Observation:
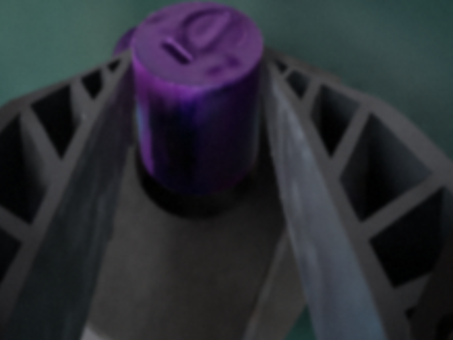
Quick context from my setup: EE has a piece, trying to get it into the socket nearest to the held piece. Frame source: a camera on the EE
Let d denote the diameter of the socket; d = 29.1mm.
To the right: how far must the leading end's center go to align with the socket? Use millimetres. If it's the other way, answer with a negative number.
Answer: -1
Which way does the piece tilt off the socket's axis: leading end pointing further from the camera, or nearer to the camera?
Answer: Nearer
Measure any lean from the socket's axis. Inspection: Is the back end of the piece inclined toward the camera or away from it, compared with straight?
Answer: The back end is inclined 11° away from the camera.
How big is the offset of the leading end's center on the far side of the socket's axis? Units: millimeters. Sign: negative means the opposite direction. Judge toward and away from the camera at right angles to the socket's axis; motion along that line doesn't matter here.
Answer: 0
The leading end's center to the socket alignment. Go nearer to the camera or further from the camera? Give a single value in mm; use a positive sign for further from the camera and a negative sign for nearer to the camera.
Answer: 0
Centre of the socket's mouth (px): (196, 152)
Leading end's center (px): (199, 141)
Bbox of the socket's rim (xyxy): [134, 98, 257, 218]
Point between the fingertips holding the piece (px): (198, 78)
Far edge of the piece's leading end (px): (198, 97)
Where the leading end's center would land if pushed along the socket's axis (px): (199, 151)
